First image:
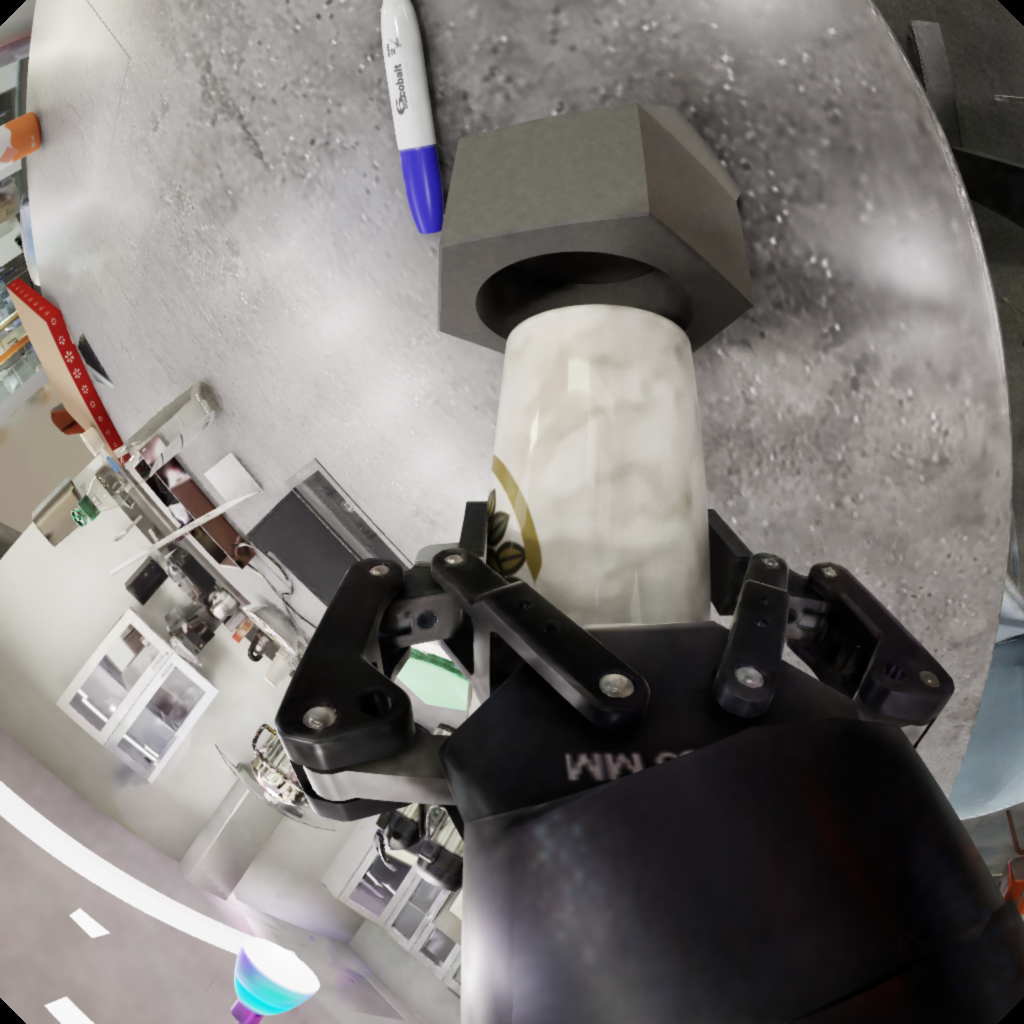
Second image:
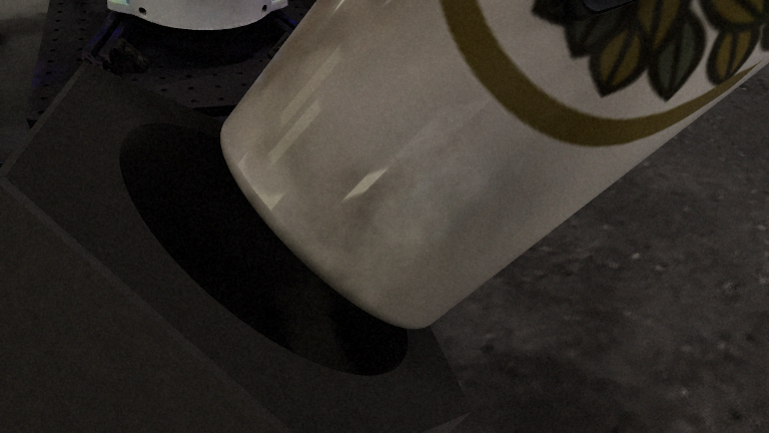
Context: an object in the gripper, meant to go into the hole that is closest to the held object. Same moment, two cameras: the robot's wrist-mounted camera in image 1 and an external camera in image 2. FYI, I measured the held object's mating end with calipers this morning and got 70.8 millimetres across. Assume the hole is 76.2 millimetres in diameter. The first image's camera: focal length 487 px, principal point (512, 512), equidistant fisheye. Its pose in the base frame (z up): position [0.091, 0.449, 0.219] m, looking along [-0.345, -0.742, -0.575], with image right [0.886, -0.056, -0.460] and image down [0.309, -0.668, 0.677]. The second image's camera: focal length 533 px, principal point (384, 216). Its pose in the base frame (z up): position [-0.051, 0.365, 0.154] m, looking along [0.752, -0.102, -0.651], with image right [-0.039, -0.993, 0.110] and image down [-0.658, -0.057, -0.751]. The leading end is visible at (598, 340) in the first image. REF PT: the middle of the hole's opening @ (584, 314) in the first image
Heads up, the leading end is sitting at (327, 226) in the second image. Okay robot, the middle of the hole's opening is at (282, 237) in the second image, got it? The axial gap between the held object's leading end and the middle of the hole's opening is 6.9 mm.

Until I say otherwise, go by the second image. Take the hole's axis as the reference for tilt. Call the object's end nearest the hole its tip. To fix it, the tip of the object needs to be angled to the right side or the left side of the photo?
It needs to be angled to the right side.

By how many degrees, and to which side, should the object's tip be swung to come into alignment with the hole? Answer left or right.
2.9 degrees, right

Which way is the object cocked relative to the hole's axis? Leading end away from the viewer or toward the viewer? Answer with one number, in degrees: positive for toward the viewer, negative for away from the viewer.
2.3

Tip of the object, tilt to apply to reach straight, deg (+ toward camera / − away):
-2.3°

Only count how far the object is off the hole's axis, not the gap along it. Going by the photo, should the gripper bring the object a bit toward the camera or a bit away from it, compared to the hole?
A bit toward the camera, 6.6 mm.

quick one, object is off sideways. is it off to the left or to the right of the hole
to the right

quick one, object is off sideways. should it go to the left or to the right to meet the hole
to the left
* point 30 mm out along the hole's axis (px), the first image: (582, 393)
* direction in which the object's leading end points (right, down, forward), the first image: [0.03, -1.00, 0.03]
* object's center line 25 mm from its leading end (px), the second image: (402, 151)
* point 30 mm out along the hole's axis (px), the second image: (370, 138)
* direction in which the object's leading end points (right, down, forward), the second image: [-0.70, 0.69, 0.18]
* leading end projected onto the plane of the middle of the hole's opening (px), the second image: (309, 246)
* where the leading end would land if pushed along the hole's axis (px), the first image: (598, 324)

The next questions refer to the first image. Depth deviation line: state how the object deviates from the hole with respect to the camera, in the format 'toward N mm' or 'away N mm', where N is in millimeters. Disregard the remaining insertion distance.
away 7.4 mm

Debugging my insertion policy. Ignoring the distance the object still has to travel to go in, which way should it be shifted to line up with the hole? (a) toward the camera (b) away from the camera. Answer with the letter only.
a

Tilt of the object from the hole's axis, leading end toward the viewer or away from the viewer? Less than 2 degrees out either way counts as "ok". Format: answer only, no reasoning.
toward

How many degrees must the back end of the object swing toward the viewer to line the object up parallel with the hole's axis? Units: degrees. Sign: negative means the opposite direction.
3.4
